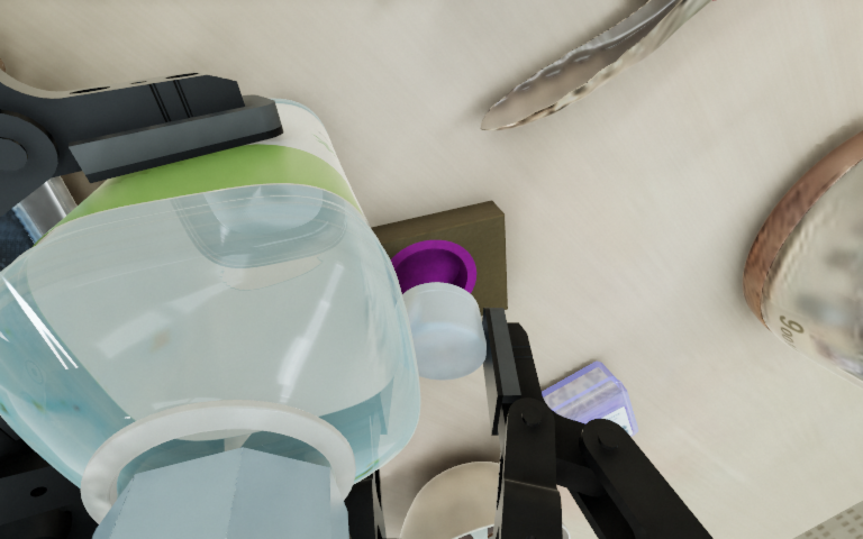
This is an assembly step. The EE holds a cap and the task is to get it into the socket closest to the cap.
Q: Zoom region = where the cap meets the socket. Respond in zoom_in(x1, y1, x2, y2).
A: zoom_in(310, 220, 540, 450)
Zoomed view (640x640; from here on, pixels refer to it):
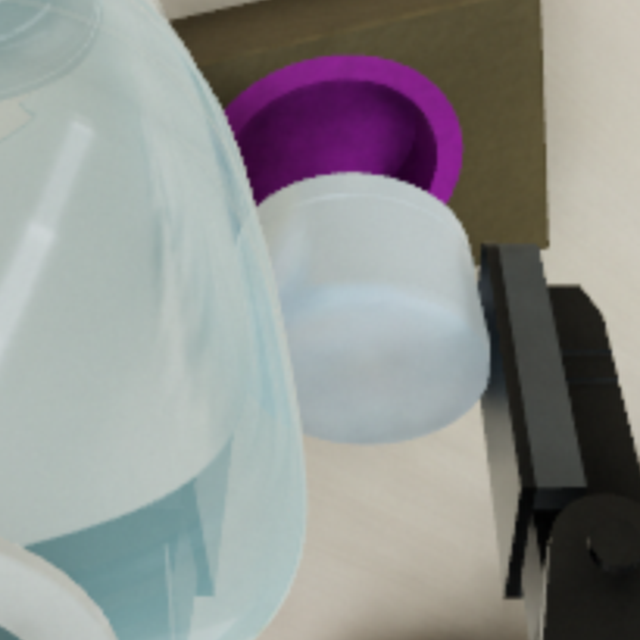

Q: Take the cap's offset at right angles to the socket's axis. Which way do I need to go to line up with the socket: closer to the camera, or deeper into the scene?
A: Deeper into the scene.

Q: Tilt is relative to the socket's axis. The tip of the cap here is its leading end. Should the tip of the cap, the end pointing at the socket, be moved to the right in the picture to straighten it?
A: No

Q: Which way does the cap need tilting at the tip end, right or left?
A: Left

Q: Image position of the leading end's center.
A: (352, 258)

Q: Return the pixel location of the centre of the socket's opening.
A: (331, 173)

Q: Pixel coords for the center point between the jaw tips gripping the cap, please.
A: (357, 325)

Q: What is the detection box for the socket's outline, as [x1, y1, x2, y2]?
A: [222, 79, 436, 258]

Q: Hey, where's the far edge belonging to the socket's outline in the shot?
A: (361, 251)

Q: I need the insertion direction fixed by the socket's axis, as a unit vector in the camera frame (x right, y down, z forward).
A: [-0.22, -0.53, 0.82]

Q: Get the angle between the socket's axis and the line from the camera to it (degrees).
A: 36.4

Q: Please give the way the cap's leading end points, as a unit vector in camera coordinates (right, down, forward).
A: [0.02, -0.65, 0.76]

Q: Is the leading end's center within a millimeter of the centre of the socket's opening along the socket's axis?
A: no

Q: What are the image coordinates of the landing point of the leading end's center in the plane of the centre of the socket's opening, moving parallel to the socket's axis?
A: (310, 146)

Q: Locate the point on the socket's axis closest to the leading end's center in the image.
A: (376, 286)
